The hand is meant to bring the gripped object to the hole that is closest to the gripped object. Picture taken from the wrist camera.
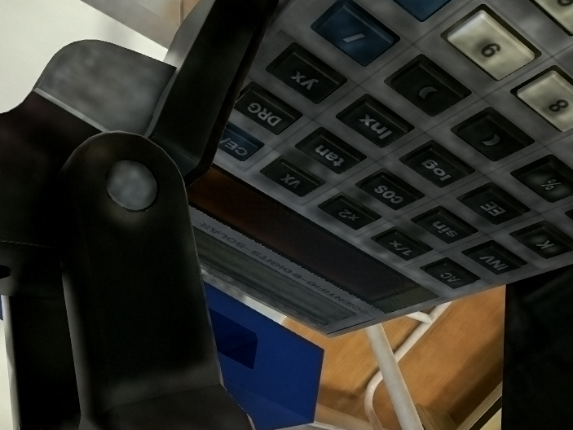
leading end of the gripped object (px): (223, 265)
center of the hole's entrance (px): (159, 300)
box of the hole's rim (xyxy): [35, 221, 260, 369]
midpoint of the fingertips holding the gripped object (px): (426, 106)
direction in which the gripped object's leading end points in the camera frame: [-0.54, 0.36, 0.76]
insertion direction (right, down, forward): [-0.62, 0.37, 0.69]
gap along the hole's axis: 31.1 mm
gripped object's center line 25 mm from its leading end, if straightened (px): (289, 231)
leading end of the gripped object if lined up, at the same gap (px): (224, 267)
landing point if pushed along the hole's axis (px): (158, 298)
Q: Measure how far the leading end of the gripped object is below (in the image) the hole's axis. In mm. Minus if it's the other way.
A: -0.5
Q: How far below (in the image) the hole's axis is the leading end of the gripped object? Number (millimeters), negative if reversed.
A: -0.5
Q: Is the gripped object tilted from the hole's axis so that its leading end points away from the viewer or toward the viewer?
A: away
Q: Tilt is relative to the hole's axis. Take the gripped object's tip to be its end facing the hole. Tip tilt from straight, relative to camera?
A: 6° away from the camera.
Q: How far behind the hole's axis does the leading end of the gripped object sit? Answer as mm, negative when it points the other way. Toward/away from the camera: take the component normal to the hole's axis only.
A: 0.0
